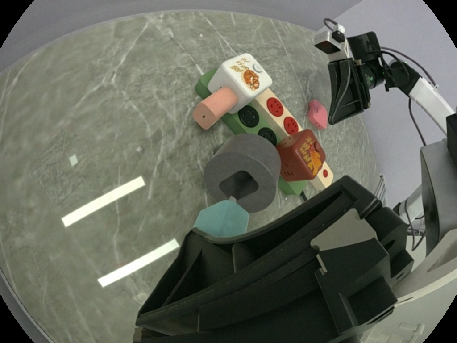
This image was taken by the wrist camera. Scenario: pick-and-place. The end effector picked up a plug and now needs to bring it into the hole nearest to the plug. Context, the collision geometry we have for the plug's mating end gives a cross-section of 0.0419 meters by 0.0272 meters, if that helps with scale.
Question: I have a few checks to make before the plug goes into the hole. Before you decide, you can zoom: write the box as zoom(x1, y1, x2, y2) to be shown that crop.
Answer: zoom(160, 100, 320, 260)
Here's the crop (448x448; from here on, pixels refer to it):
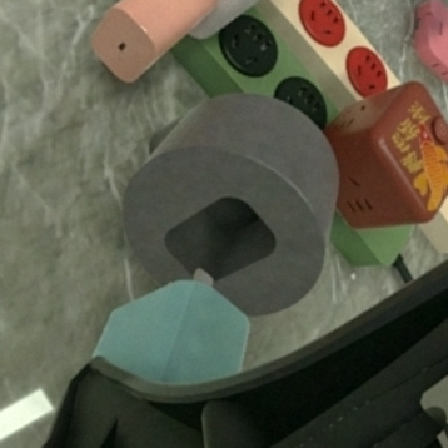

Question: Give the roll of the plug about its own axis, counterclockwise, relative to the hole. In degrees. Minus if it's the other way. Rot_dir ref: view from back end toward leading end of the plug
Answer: -1.2

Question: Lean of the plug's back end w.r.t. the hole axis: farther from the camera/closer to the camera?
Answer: farther

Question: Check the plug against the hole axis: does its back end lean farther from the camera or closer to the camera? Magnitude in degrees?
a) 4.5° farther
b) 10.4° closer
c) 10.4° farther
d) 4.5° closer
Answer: a

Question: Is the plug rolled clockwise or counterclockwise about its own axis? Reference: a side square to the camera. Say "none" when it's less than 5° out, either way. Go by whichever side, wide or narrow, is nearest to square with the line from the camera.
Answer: clockwise

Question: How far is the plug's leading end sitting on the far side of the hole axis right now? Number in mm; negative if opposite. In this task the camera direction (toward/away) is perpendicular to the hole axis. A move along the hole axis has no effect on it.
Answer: -14.2

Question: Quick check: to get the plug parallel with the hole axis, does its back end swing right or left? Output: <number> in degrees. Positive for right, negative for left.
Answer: -7.2

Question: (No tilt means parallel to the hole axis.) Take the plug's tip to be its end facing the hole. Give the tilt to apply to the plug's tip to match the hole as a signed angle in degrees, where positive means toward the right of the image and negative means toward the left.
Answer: +7.2°

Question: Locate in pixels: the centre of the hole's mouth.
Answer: [218, 242]

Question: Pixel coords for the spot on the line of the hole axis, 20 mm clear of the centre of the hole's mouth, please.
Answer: [201, 276]

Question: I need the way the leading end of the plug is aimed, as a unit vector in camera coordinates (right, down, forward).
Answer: [0.24, -0.64, 0.73]

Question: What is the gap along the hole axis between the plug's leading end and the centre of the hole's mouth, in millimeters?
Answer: 36.6 mm

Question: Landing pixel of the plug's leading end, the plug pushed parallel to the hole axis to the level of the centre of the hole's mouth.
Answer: [224, 213]

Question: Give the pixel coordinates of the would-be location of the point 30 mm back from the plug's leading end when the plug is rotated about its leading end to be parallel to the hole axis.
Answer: [153, 352]
